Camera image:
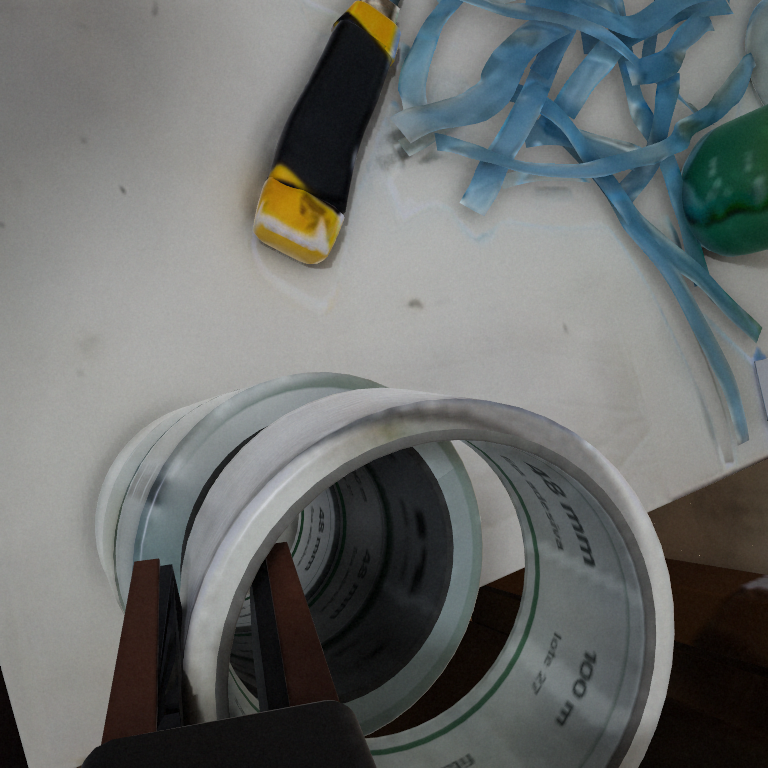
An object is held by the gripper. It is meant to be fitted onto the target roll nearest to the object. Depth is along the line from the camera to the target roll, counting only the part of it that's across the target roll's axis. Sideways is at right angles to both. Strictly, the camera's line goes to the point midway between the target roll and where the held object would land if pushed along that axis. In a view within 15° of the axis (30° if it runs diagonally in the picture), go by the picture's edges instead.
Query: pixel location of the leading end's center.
[378, 578]
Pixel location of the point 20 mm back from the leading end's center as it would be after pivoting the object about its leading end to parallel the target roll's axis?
[419, 593]
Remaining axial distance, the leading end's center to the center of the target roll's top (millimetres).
36 mm
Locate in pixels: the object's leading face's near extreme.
[199, 508]
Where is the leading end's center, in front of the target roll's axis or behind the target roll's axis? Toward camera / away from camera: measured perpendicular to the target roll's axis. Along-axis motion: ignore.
in front
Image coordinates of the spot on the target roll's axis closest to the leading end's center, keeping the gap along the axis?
[384, 576]
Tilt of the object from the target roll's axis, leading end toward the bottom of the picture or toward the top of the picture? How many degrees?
10 degrees up
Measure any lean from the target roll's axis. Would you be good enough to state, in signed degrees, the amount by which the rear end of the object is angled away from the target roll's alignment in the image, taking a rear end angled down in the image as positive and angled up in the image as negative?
+10°
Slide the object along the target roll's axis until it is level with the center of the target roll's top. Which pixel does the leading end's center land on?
[323, 557]
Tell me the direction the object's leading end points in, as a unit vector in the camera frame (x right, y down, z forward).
[-0.28, -0.04, 0.96]
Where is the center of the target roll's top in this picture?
[328, 556]
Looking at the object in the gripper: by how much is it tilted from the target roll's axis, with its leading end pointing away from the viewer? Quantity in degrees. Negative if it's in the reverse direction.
6
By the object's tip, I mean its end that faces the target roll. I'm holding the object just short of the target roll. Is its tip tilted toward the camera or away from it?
Away from the camera.
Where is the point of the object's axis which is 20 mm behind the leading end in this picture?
[404, 607]
